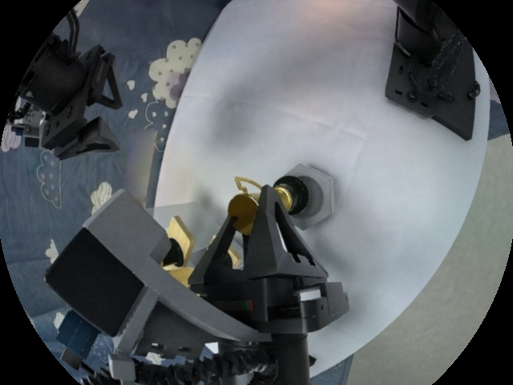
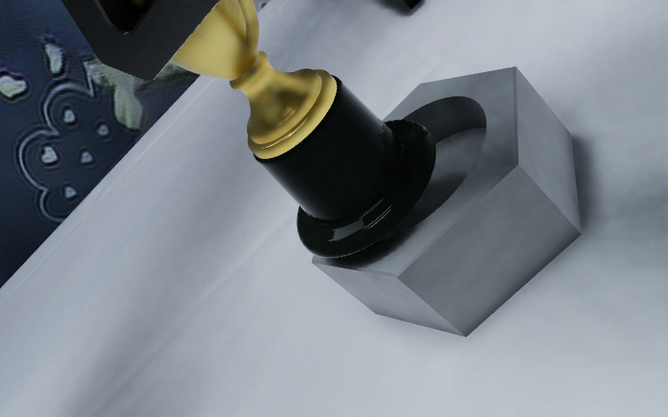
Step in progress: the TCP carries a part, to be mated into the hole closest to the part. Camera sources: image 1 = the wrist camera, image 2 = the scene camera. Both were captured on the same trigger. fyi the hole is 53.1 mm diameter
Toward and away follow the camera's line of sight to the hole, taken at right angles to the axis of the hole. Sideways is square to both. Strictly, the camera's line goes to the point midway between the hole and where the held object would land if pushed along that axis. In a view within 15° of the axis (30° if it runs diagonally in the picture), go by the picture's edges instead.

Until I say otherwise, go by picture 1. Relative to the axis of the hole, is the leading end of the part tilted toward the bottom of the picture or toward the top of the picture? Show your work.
Leading end at (289, 195)
50 mm back along its center line: (271, 203)
If it were straight, that would be at (270, 199)
The difference has a component of 3.8 px toward the bottom of the picture
At about 1.05 px/mm, that's 3.8 / 1.05 = 3.6 mm
Its tail end leans asin(3.6 / 50) = 4° that way, so its leading end points toward the top of the picture
Final answer: up
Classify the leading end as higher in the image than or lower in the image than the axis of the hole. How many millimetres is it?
6.0 mm higher
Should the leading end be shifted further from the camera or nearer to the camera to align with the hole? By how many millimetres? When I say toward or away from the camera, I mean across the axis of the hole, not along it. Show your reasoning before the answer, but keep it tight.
Picture 1: leading end at (289, 195), hole at (301, 197)
Picture 2: leading end at (365, 188), hole at (409, 166)
Let g be the gap along the axis, d the offset away from picture 1's camera, and s the offset downward in picture 1
s ≈ -6.0 mm
In picture 1 it looks 13.5 mm out along the axis: 0.31 g + 0.95 d + 0.04 s = 13.5
In picture 2 it looks 4.5 mm out along the axis: 0.87 g - 0.31 d - 0.38 s = 4.5
Solving: g = 6.9 mm, d = 12.2 mm
Final answer: 12.2 mm nearer
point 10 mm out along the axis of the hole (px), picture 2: (387, 144)
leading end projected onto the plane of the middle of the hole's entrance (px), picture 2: (380, 202)
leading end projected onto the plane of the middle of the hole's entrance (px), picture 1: (291, 195)
